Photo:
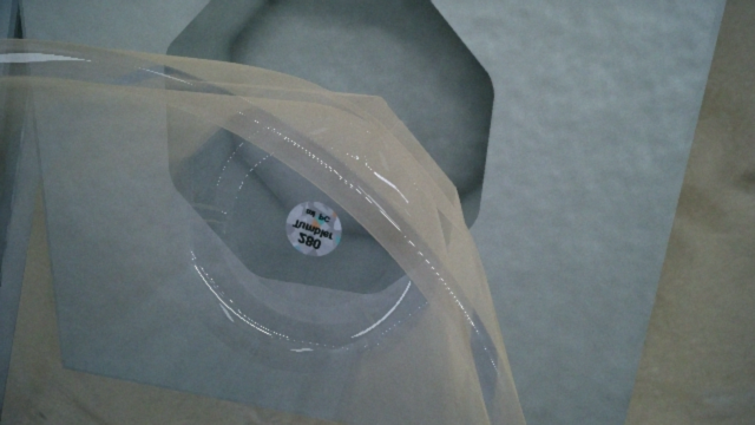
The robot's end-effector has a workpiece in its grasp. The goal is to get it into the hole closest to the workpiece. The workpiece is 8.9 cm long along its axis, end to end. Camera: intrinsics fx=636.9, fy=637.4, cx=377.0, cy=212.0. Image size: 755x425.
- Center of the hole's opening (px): (319, 136)
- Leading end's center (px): (317, 224)
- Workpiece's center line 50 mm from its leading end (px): (234, 321)
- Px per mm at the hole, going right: 4.4
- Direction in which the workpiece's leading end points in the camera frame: [0.16, -0.27, 0.95]
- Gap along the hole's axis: 3 mm
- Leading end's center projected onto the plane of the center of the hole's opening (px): (320, 221)
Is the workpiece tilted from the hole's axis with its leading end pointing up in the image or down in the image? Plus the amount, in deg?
Down, 3.0 deg
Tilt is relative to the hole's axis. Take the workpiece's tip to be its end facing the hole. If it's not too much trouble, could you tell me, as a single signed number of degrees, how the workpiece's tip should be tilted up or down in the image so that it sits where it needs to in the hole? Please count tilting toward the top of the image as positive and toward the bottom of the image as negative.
+3.0°
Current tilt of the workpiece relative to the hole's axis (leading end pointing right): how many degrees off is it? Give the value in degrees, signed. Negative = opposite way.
-2.9
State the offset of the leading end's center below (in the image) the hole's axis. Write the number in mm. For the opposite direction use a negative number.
+20
